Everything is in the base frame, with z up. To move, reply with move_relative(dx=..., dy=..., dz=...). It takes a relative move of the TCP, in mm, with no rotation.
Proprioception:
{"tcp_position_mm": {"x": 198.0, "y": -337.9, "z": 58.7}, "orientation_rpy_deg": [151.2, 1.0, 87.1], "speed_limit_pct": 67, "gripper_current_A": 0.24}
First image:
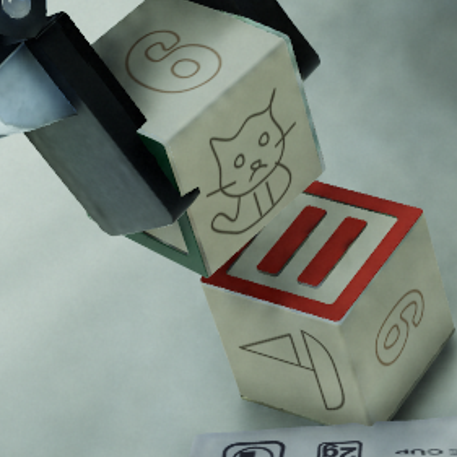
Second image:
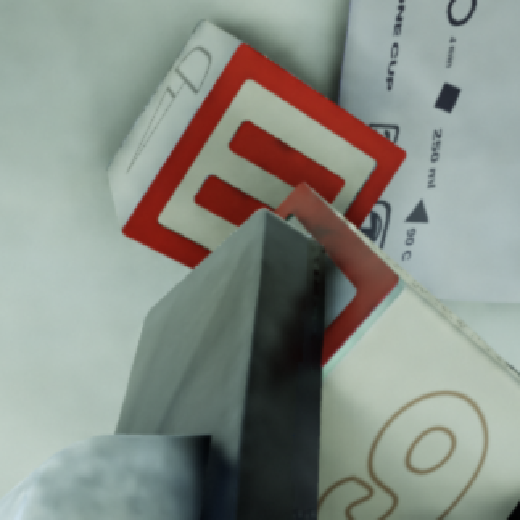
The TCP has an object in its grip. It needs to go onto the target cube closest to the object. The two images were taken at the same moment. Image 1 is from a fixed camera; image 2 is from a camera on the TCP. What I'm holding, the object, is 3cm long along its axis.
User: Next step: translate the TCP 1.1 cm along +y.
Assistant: move_relative(dx=0.0, dy=11.0, dz=0.0)
